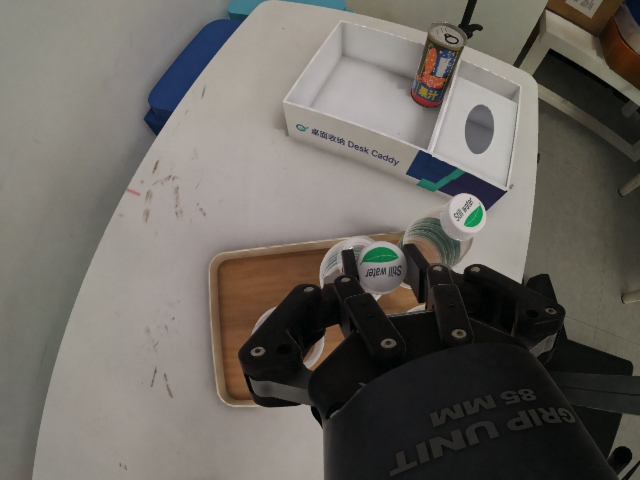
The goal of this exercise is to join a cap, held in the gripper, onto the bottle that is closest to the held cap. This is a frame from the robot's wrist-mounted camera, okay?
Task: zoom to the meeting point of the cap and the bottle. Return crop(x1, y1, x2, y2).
crop(310, 190, 430, 310)
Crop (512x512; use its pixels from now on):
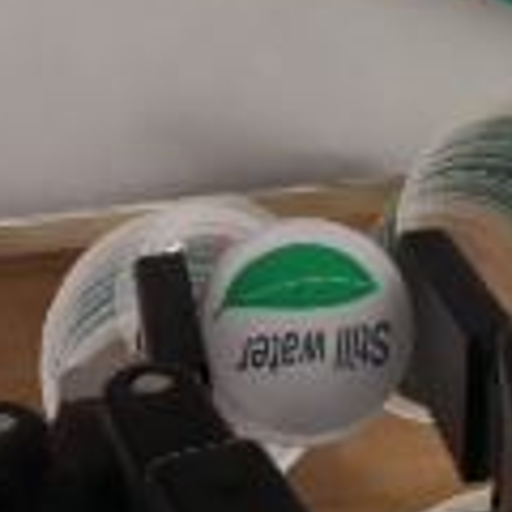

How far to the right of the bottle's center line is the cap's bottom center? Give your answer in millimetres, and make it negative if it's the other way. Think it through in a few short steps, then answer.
Bottom at [295, 341], bottle at [220, 272]
Gap along the axis ≈ 2.9 mm
Pushed straight on, it lands at [292, 345]
Its miss has a component of 69.4 px to the right
Scale that way ≈ 6.42 px/mm
Offset = 69.4 / 6.42 = 10.8 mm
Final answer: +10.8

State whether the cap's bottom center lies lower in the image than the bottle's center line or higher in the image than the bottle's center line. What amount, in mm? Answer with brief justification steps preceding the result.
Bottom at [295, 341], bottle at [220, 272]
Gap along the axis ≈ 2.9 mm
Pushed straight on, it lands at [292, 345]
Its miss has a component of 74.2 px toward the bottom of the picture
Scale that way ≈ 6.33 px/mm
Offset = 74.2 / 6.33 = 11.7 mm
Final answer: lower, 11.7 mm
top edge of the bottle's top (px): [217, 192]
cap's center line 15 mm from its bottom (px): [306, 324]
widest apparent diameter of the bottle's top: 164 px
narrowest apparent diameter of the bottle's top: 158 px
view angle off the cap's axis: 11 deg
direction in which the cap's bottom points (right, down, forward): [0.06, 0.25, 0.97]
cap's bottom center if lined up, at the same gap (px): [221, 267]
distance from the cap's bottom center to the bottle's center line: 15.9 mm
